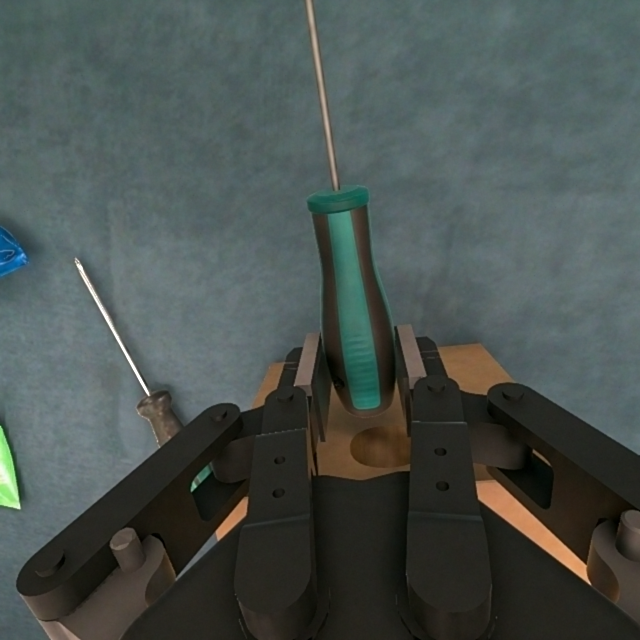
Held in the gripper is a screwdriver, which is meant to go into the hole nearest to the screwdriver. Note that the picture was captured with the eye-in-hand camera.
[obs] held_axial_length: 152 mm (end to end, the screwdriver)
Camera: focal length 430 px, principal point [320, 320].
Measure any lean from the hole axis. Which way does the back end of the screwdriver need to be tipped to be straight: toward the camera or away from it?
The back end needs to be tipped away from the camera.
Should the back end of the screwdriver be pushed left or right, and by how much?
Right, 2°
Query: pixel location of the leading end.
[368, 406]
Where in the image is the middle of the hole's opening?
[386, 445]
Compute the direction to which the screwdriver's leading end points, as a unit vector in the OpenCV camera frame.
[0.17, 0.88, 0.45]
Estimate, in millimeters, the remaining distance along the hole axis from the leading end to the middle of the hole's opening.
17.9 mm
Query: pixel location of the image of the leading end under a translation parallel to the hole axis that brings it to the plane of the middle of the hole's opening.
[372, 447]
